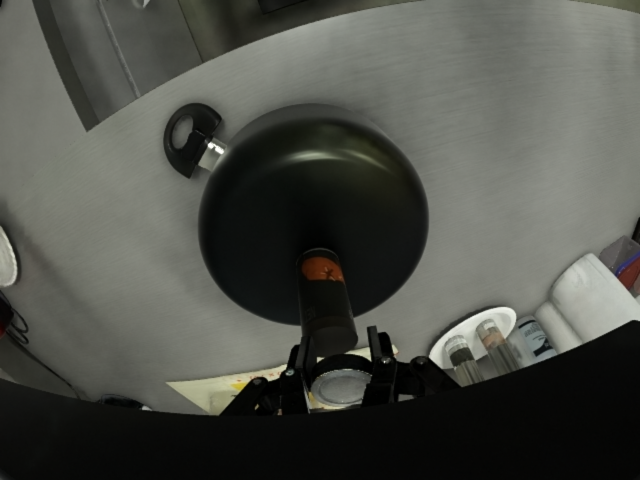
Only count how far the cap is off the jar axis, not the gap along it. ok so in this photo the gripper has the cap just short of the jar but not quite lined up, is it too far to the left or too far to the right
too far to the right
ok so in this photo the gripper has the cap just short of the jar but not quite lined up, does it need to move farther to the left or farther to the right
farther to the left
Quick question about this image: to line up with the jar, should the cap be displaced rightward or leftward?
It should be displaced leftward.
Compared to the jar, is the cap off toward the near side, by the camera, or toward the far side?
Toward the near side, 10 mm.
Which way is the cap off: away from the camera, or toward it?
toward
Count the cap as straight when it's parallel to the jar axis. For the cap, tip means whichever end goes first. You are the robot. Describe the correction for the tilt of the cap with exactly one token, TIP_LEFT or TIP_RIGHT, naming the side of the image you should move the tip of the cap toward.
TIP_LEFT
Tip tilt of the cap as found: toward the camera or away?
As found, the tip is tilted 9° away from the camera.
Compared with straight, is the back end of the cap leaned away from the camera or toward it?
Toward the camera
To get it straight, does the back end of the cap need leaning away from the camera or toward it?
Away from the camera
